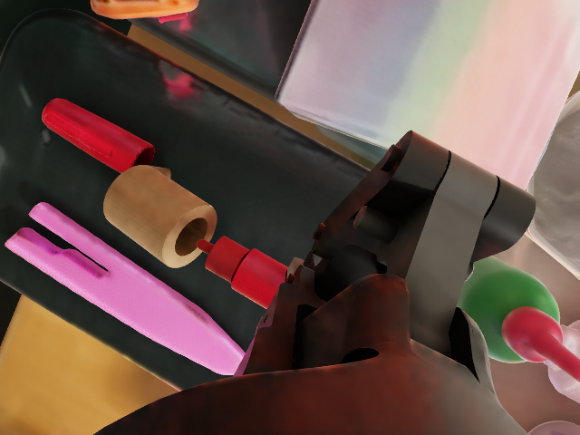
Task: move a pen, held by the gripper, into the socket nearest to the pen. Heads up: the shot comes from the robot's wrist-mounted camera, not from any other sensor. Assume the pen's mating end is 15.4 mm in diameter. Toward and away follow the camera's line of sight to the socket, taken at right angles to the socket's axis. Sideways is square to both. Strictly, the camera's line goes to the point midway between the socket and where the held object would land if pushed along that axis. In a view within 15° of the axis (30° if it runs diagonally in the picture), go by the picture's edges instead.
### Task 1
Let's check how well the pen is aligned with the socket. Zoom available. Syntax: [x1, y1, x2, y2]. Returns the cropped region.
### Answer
[130, 180, 290, 340]
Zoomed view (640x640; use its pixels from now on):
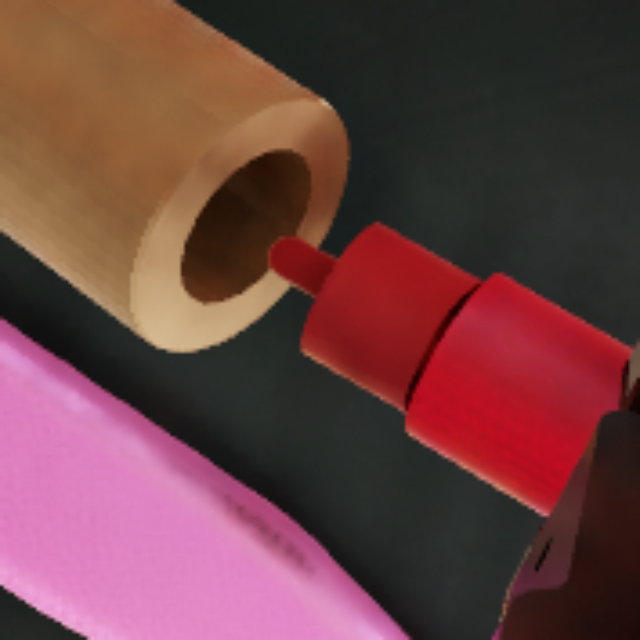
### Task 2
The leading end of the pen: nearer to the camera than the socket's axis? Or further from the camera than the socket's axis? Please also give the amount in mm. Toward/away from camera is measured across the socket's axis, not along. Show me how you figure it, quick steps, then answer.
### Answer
Leading end at (272, 247), socket at (248, 227)
Gap along the axis ≈ 2.8 mm
Pushed straight in, it lands at (253, 233)
Its miss has a component of 7.9 px further from the camera
Scale that way ≈ 5.01 px/mm
Offset = 7.9 / 5.01 = 1.6 mm
Answer: Further, 1.6 mm
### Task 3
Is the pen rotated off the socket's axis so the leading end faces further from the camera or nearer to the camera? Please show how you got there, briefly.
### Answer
If it were straight, the pen would be seen about 60° from end-on
It's seen about 72° from end-on
Its back end leans 72 - 60 = 12° further from the camera, so its leading end points nearer to the camera
Answer: Nearer
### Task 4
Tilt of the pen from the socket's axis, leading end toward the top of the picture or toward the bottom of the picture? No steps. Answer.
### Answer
Down
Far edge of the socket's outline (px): (284, 253)
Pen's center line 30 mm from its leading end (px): (519, 392)
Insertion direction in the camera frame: [-0.79, -0.48, 0.38]
